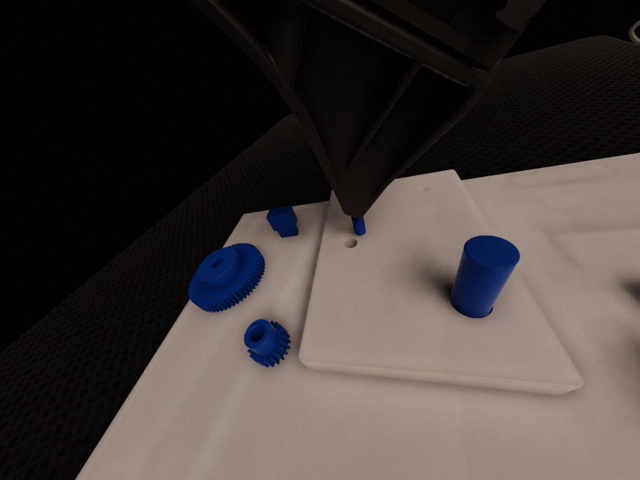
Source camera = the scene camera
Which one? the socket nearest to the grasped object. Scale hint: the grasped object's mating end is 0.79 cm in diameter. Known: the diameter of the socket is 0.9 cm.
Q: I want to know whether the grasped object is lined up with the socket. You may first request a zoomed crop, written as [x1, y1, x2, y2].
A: [310, 190, 410, 290]
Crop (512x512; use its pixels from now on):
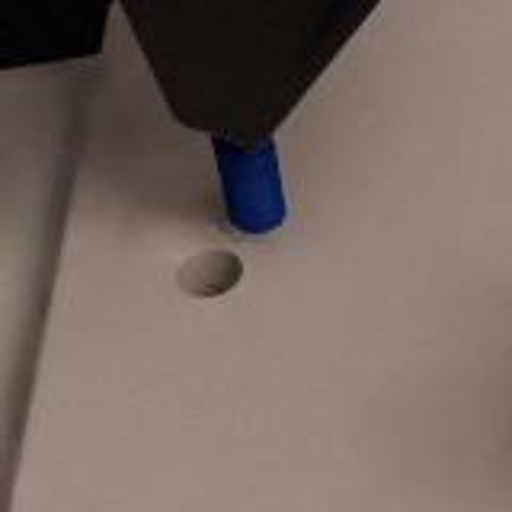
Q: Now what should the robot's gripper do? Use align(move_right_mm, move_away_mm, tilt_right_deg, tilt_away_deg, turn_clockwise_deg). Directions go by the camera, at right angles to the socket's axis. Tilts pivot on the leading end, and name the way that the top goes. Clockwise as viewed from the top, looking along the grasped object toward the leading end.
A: align(-8.3, -7.1, 0, 0, 0)
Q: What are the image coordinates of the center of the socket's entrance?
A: [208, 272]
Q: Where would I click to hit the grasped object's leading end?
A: [257, 215]
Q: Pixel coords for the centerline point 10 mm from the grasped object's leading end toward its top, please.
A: [247, 161]
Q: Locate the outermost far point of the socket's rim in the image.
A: [204, 249]
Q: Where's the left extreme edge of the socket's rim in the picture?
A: [176, 279]
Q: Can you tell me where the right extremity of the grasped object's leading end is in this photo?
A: [286, 209]
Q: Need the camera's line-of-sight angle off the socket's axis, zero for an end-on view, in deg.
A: 45
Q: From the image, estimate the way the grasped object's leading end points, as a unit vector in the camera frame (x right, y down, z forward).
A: [0.27, 0.69, 0.67]
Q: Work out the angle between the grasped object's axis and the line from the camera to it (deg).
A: 47
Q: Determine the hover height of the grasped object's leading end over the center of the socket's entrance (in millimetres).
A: 1.6
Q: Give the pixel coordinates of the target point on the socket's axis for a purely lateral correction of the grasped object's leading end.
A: [206, 264]
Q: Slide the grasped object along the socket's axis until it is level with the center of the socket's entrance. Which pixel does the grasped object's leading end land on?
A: [259, 224]
